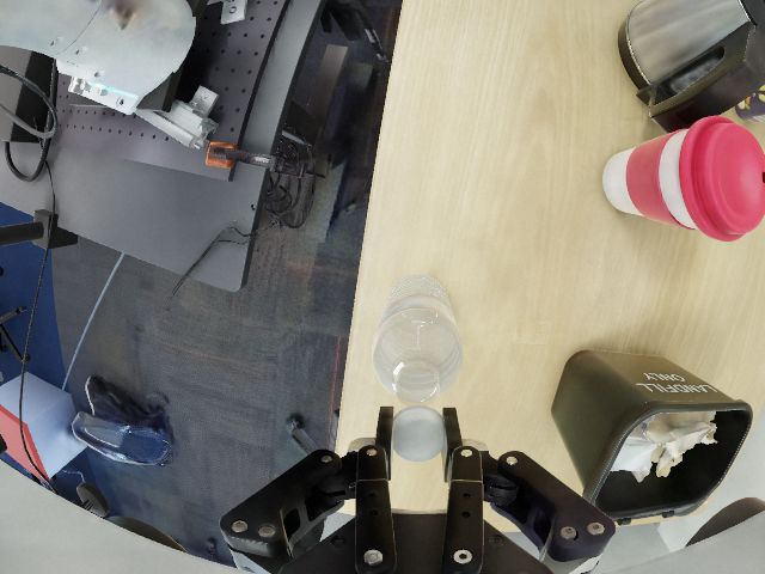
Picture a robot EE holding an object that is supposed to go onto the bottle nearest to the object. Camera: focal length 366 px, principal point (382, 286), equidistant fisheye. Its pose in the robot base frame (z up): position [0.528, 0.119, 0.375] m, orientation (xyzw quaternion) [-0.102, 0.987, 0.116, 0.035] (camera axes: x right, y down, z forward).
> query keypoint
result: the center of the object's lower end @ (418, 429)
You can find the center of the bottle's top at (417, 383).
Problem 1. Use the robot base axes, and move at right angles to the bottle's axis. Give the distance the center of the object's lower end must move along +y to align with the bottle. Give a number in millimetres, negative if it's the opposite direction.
-10
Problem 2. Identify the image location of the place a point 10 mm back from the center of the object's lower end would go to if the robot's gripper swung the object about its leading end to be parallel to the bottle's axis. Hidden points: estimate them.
(417, 440)
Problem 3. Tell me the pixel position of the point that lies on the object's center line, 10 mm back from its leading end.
(418, 439)
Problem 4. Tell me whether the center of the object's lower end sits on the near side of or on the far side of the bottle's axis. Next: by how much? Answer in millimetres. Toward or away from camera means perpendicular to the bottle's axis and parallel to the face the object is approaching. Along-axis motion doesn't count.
Far side, 11 mm
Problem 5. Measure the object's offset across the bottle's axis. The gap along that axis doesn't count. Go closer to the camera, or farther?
Closer.
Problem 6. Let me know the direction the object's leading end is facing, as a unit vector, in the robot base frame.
[0.00, 0.06, -1.00]
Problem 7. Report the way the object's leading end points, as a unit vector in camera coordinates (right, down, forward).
[0.08, -0.16, 0.98]
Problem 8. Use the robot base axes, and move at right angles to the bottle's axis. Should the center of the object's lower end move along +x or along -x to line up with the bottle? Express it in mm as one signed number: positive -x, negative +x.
-3
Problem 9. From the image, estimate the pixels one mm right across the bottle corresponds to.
1.7
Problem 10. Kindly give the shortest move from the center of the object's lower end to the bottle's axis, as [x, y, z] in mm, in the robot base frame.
[3.1, -10.4, 0.0]
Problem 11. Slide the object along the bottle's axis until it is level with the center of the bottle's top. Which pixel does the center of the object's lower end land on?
(418, 399)
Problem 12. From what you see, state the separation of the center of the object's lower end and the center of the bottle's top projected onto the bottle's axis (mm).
31 mm
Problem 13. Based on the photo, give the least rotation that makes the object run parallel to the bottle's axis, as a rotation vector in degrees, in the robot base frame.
[-4, 0, 0]
